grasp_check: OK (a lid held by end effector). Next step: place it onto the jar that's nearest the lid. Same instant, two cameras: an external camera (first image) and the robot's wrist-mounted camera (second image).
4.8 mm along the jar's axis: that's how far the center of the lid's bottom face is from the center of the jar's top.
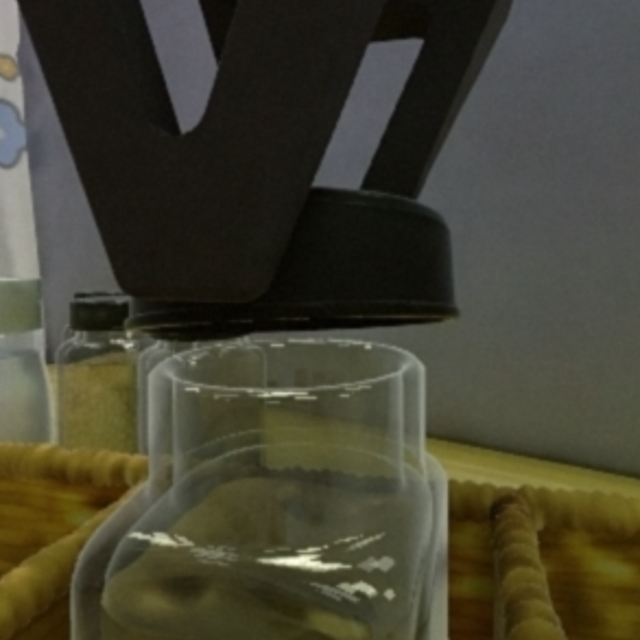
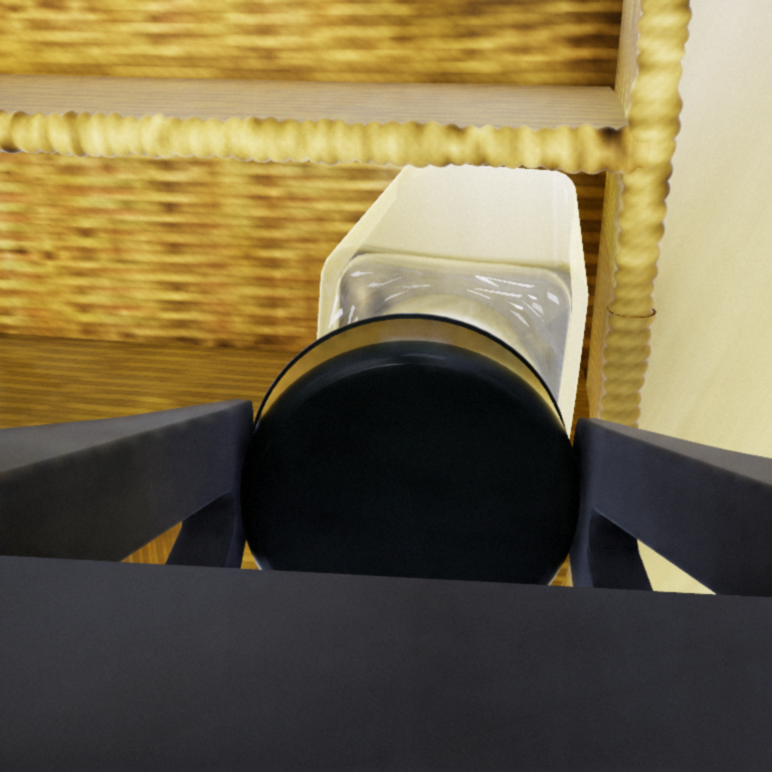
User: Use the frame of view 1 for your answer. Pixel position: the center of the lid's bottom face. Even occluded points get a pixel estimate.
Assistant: (298, 327)

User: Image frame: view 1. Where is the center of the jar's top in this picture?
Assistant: (291, 358)

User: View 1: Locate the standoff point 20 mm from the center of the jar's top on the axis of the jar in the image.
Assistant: (290, 217)

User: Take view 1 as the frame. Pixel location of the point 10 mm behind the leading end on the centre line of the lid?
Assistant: (297, 255)

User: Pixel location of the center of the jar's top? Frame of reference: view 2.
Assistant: (428, 439)

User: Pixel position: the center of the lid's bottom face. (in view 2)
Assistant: (408, 465)

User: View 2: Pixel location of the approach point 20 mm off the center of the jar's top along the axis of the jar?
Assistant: (407, 513)

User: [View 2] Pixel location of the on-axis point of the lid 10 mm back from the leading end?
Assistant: (409, 498)

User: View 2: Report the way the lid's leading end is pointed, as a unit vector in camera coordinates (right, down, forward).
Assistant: [0.01, -0.33, 0.94]

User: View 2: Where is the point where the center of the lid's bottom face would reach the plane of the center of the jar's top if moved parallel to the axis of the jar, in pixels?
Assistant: (413, 450)

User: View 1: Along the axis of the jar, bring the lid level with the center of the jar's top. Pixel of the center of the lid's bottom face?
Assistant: (298, 361)

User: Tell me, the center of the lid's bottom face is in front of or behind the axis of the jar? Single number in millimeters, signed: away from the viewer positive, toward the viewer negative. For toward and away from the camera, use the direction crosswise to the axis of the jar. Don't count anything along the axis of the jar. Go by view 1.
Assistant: -3

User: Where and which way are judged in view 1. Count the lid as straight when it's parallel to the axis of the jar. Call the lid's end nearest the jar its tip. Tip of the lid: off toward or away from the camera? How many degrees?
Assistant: Toward, 9.6°

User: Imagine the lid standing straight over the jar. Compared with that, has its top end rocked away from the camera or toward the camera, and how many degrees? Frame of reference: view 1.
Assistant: Away from the camera, 9.6 degrees.

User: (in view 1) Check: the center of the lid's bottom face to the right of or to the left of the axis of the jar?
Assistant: right

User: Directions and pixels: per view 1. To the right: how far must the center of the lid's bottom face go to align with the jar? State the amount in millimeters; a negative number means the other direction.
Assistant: -1

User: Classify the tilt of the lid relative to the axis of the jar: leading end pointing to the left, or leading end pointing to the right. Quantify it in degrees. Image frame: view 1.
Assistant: 1.0° right

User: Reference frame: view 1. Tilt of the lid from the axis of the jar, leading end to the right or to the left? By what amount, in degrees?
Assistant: 1.0° right

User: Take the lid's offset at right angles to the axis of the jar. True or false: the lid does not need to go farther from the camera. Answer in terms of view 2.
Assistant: True

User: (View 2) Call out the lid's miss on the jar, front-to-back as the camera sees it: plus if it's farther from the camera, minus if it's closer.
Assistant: +2 mm

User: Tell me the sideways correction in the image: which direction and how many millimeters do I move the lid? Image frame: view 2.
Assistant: Right, 2 mm

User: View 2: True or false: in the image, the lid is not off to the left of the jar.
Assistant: False

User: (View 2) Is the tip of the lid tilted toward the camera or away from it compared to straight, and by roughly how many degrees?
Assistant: Away from the camera, 6.0°

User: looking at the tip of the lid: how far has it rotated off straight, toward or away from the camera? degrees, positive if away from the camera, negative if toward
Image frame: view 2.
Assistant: +6.0°
